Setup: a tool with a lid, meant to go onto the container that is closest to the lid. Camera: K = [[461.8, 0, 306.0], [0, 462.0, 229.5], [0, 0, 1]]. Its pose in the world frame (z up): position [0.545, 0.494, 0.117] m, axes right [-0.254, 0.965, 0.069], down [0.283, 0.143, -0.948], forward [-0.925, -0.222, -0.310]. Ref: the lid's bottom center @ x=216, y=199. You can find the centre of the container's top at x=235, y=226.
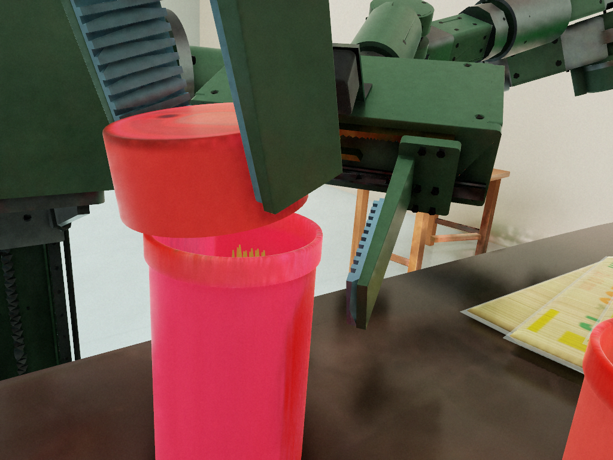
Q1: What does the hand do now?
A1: Swing the lid's top 8 degrees right and 5 degrees to the far side, pivoting on its bottom. Shift the lid 5.2 mm right and 6.3 mm to the near side. Then push it straight on.
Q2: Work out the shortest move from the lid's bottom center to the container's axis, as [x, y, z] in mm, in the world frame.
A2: [3.7, 7.3, 0.0]
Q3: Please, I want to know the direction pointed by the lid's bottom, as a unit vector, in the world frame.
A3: [-0.13, 0.09, -0.99]
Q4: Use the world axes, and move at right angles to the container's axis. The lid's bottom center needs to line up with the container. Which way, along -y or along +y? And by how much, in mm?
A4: +y, 7.3 mm
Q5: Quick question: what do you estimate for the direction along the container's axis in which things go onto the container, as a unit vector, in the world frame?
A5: [0.00, 0.00, -1.00]
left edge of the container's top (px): x=143, y=224
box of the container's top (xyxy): [143, 203, 322, 259]
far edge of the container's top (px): x=234, y=203
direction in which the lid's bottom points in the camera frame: [0.05, 0.91, 0.41]
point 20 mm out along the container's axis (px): x=237, y=152
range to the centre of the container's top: 12.7 cm
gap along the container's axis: 5.9 mm
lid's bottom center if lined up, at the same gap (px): x=236, y=205
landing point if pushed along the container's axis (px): x=216, y=219
